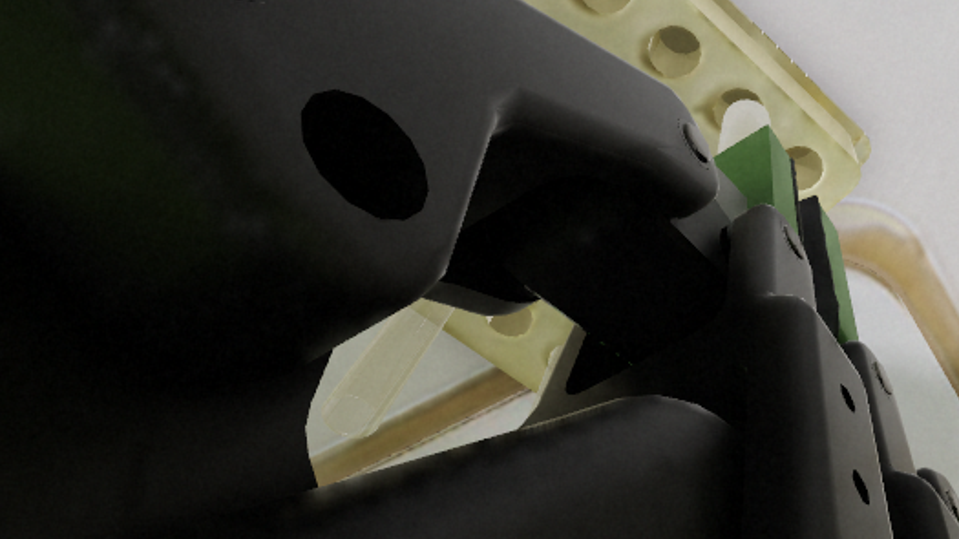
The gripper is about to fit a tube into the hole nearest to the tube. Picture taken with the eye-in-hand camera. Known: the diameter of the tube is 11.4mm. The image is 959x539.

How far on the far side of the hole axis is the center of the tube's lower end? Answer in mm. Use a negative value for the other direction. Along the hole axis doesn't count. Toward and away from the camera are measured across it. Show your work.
Leading end at (746, 121), hole at (739, 112)
Gap along the axis ≈ 1.4 mm
Pushed straight in, it lands at (746, 119)
Its miss has a component of 6.7 px farther from the camera
Scale that way ≈ 3.89 px/mm
Offset = 6.7 / 3.89 = 1.7 mm
So: 1.7

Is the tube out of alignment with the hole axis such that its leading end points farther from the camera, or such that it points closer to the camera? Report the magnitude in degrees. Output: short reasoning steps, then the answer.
Leading end at (746, 121)
10 mm back along its center line: (745, 136)
If it were straight, that would be at (746, 136)
The difference has a component of 0.3 px closer to the camera
At about 4.07 px/mm, that's 0.3 / 4.07 = 0.1 mm
Its rear end leans asin(0.1 / 10) = 1° that way, so its leading end points farther from the camera
So: farther, 1°

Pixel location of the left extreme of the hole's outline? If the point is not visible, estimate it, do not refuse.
(713, 111)

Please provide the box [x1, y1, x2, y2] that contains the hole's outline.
[714, 88, 764, 135]

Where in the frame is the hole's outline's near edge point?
(740, 87)

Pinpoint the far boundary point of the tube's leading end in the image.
(745, 143)

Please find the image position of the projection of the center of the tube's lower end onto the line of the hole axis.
(739, 114)
